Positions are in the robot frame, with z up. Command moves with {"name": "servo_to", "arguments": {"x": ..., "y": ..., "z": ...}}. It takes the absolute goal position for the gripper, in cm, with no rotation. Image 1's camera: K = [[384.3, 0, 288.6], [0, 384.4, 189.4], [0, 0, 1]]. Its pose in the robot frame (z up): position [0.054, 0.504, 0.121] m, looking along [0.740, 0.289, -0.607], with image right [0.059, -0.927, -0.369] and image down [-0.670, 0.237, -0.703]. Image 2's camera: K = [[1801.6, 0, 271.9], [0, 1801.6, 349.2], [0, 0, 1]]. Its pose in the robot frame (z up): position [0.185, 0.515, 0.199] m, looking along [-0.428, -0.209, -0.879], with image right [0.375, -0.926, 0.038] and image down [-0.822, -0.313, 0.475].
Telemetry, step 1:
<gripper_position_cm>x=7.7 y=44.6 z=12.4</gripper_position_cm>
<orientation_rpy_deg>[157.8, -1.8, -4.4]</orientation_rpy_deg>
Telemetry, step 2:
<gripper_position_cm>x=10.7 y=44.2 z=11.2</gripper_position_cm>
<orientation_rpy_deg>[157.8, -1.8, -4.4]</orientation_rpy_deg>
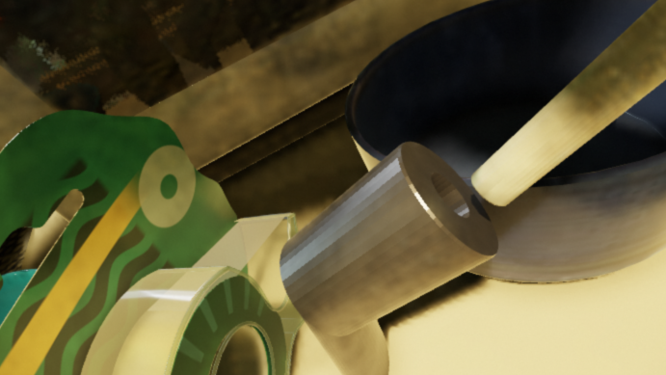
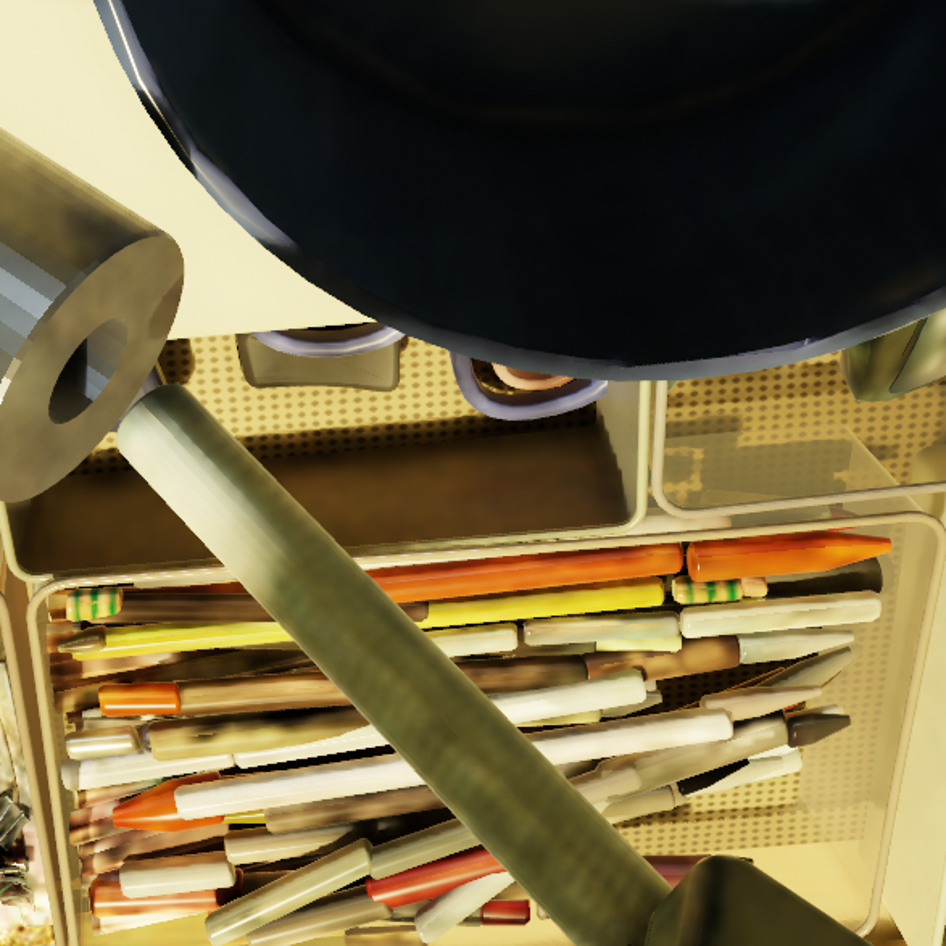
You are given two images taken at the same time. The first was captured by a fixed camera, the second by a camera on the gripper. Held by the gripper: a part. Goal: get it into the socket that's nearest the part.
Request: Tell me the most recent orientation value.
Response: [157.8, -1.8, -4.4]

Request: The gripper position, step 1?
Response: x=7.7 y=44.6 z=12.4

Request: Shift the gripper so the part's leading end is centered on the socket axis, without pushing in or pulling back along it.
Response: {"name": "servo_to", "arguments": {"x": 10.9, "y": 44.3, "z": 11.4}}
